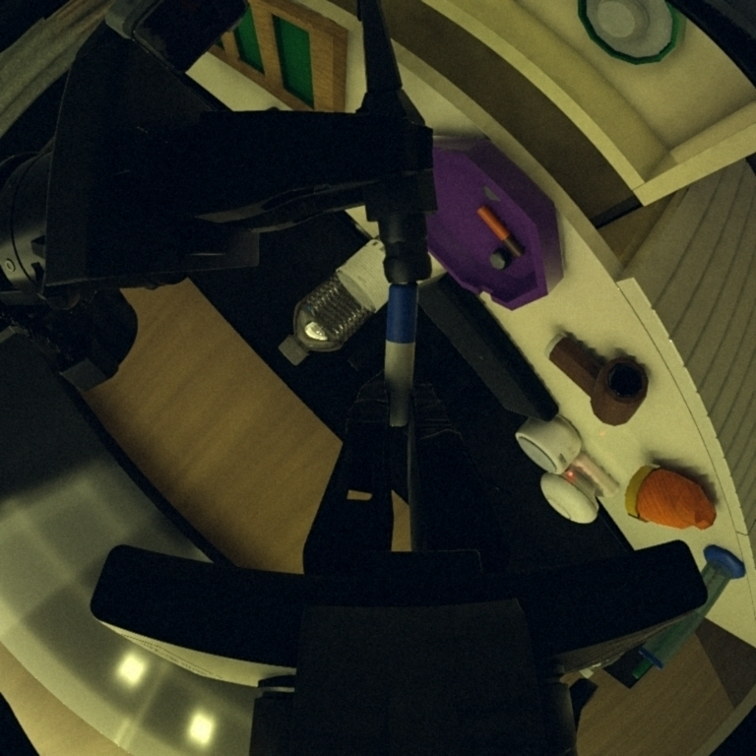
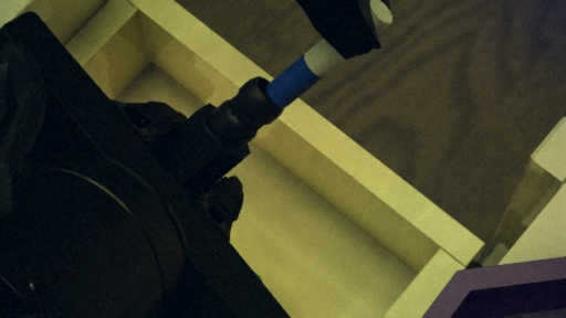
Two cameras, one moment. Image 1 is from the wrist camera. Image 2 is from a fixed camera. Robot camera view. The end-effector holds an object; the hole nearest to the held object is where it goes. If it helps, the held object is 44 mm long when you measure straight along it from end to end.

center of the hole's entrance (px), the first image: [409, 280]
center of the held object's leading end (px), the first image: [403, 284]
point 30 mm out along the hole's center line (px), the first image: [420, 378]
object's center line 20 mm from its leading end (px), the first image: [400, 349]
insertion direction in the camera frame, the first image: [-0.13, -0.94, -0.30]
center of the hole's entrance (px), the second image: [270, 92]
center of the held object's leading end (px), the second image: [275, 96]
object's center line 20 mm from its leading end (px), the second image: [322, 58]
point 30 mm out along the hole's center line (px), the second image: [345, 29]
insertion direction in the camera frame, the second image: [-0.72, 0.59, 0.37]
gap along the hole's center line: 1.1 mm
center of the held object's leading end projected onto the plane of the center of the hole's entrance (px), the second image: [273, 98]
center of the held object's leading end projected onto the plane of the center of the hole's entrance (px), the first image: [403, 280]
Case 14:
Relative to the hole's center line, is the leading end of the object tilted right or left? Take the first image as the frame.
right
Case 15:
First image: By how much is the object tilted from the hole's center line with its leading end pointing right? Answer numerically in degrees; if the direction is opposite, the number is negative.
10.1
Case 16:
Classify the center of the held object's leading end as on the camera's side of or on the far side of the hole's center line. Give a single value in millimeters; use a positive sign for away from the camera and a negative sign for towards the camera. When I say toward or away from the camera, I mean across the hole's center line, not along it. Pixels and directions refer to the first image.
1.7
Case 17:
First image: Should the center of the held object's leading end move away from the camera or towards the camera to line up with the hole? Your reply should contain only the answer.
towards
